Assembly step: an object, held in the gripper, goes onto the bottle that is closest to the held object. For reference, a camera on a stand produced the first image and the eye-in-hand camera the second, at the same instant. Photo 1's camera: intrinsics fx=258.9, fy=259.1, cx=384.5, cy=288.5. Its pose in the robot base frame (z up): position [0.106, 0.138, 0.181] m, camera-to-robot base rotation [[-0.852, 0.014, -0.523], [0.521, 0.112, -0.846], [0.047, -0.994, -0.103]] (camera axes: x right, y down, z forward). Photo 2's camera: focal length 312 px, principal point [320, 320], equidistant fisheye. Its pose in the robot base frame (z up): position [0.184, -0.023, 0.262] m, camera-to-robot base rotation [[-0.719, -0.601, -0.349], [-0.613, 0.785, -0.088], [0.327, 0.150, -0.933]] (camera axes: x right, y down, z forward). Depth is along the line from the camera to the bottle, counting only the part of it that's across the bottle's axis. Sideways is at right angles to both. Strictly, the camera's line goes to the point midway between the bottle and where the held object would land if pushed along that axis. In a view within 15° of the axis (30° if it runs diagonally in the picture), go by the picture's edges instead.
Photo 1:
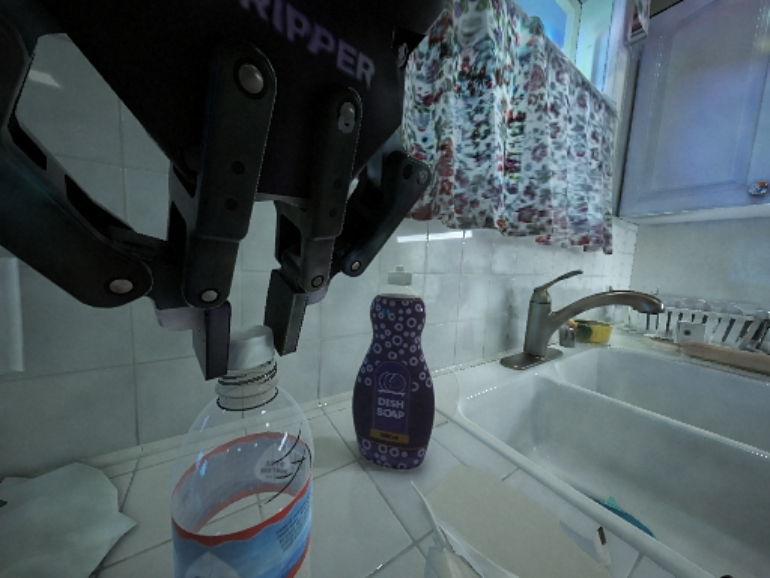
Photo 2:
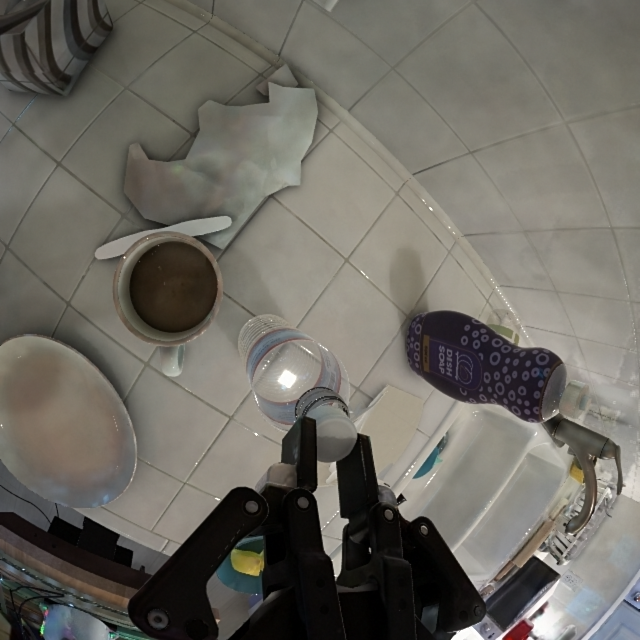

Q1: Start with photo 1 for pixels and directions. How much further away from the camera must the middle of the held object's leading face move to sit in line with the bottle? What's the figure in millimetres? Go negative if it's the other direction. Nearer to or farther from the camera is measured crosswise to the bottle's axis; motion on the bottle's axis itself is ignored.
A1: 3.5

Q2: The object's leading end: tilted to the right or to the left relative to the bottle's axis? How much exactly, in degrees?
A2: Right, 4°
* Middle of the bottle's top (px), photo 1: [248, 361]
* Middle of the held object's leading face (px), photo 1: [245, 358]
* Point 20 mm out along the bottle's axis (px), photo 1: [248, 321]
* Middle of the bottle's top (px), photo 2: [328, 422]
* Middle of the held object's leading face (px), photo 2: [324, 429]
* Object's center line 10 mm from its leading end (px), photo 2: [330, 438]
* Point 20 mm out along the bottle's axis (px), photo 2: [344, 441]
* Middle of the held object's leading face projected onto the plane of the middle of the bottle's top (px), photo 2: [322, 426]
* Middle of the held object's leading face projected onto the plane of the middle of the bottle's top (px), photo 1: [245, 364]
